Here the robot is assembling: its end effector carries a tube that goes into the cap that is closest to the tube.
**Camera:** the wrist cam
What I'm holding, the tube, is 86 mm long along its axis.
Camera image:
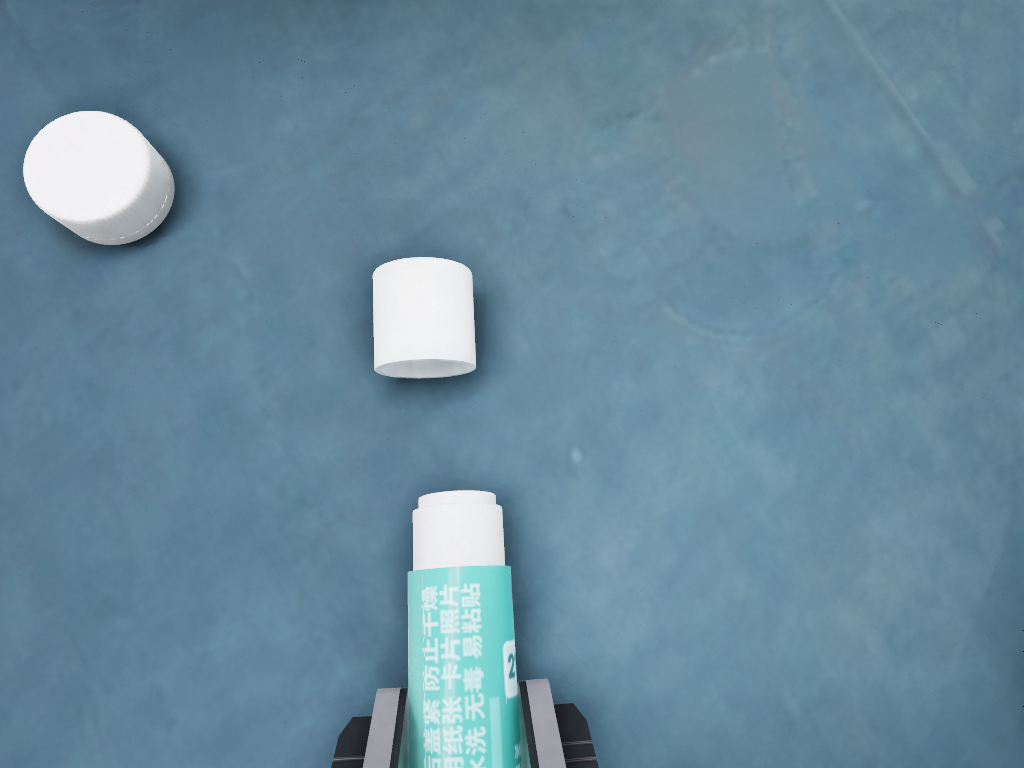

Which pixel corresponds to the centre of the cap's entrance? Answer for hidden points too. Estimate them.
[425, 369]

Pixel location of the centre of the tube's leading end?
[457, 496]

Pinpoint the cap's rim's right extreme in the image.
[469, 368]

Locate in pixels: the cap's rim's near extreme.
[424, 360]

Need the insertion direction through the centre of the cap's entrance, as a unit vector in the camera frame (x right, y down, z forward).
[-0.05, -0.99, 0.16]

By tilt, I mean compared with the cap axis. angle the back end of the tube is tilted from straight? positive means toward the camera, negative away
+9.3°

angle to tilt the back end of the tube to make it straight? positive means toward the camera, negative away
-9.3°

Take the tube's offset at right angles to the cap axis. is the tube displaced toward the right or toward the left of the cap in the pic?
toward the right

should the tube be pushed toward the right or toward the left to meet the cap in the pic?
toward the left

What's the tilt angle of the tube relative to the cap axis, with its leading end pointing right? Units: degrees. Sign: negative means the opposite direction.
0.5

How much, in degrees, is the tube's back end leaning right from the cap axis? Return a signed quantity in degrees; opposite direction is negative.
-0.5

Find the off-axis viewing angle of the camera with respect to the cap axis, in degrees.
79.1

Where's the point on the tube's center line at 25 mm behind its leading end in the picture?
[460, 605]

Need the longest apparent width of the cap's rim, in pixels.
88

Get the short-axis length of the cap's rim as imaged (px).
17

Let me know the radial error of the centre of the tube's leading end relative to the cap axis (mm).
7
